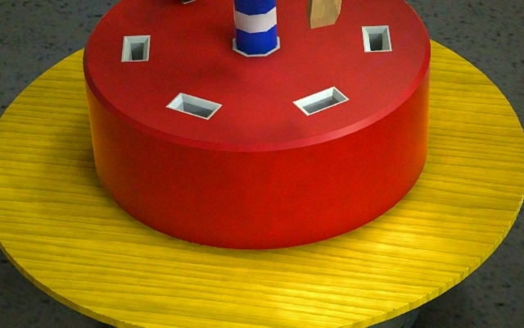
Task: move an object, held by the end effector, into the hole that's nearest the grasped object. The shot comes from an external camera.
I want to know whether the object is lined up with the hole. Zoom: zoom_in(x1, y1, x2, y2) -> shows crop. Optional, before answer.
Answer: zoom_in(220, 0, 410, 190)
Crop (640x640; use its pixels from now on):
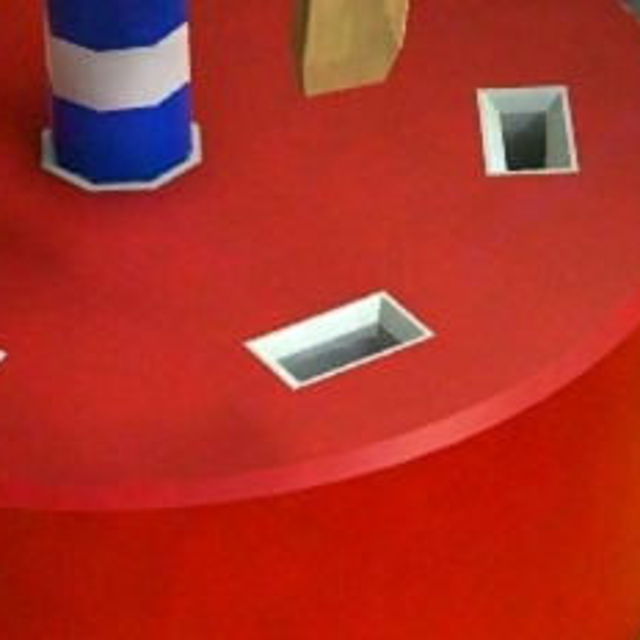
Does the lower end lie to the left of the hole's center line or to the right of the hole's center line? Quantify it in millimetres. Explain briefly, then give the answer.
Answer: Lower end at (341, 86), hole at (339, 339)
Gap along the axis ≈ 24.8 mm
Pushed straight in, it lands at (346, 336)
Its miss has a component of 6.6 px to the right
Scale that way ≈ 11.9 px/mm
Offset = 6.6 / 11.9 = 0.6 mm
=> 0.6 mm right
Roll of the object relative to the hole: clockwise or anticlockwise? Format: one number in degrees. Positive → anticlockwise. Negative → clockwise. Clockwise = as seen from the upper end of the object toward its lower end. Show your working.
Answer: Across its lower end, its midline runs from (296, 95) to (385, 77)
Matched to the hole, that would run from (299, 98) to (382, 74)
So it's rolled about 7° clockwise
=> -7
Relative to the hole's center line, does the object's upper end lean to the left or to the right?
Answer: Right
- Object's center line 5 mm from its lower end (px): (347, 36)
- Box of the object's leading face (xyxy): [294, 72, 388, 100]
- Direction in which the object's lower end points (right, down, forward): [-0.07, 0.76, 0.64]
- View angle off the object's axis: 55°
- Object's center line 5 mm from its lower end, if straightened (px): (340, 34)
